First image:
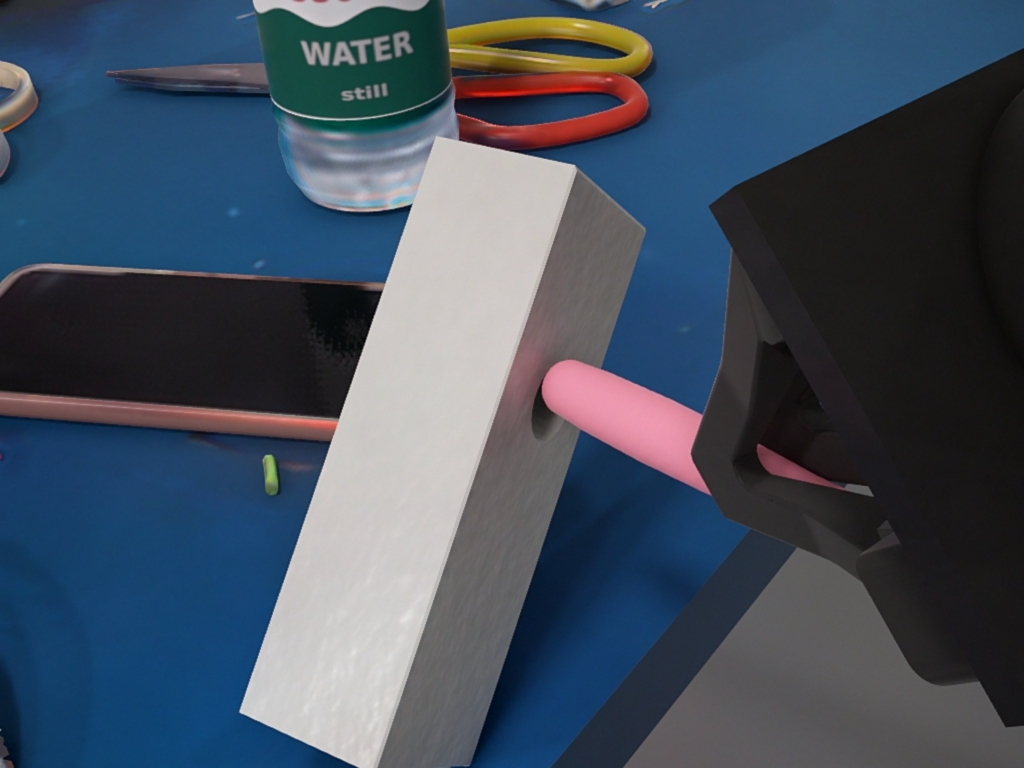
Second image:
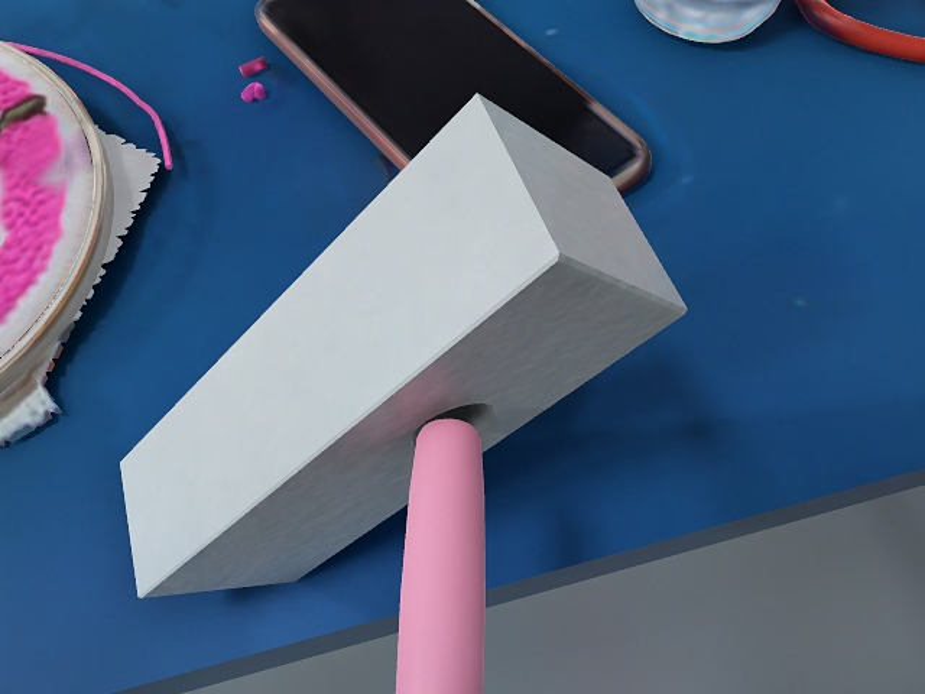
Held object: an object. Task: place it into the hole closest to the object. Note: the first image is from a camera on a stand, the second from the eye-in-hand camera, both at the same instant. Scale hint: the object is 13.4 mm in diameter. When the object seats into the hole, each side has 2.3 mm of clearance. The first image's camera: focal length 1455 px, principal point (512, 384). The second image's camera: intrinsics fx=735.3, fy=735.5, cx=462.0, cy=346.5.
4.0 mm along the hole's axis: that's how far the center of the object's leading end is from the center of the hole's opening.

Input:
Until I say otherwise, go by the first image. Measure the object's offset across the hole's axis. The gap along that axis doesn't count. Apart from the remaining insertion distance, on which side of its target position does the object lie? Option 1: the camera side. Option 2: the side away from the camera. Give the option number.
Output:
1
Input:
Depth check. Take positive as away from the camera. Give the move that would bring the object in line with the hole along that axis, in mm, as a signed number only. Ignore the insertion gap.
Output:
+6.9
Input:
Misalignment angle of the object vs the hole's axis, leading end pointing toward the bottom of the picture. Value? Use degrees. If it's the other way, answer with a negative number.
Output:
-7
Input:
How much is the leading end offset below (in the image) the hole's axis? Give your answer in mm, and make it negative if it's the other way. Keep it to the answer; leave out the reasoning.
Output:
-4.2
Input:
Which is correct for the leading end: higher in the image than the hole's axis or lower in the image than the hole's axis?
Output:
higher
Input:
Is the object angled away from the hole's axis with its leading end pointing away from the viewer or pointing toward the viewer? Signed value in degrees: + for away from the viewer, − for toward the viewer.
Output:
21
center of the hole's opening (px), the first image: (552, 402)
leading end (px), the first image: (561, 384)
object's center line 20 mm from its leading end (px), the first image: (623, 414)
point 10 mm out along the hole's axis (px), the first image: (593, 414)
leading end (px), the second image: (449, 433)
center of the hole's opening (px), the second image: (454, 427)
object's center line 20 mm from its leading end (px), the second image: (445, 536)
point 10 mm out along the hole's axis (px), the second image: (471, 473)
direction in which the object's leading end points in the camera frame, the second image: [0.02, -0.79, 0.61]
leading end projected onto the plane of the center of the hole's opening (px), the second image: (442, 414)
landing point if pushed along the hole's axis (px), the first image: (544, 379)
